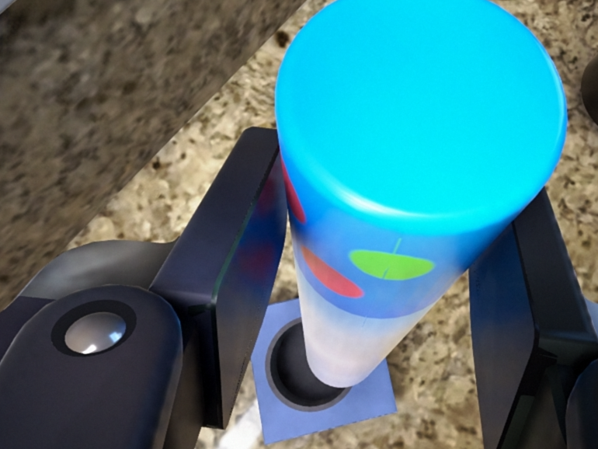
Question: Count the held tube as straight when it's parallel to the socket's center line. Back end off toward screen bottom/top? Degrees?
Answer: Toward screen top, 9°
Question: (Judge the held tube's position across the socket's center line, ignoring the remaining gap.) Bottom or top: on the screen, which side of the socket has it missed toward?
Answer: top
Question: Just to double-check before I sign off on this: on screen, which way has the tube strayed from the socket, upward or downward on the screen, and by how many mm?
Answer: Upward, 6.0 mm
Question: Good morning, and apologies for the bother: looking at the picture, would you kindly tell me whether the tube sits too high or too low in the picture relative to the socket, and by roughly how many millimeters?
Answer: Too high, by 6.0 mm
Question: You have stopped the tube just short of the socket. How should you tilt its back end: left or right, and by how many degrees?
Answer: Left, 2°
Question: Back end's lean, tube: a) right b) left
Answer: a
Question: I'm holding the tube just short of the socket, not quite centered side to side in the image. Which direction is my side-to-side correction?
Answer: Leftward.
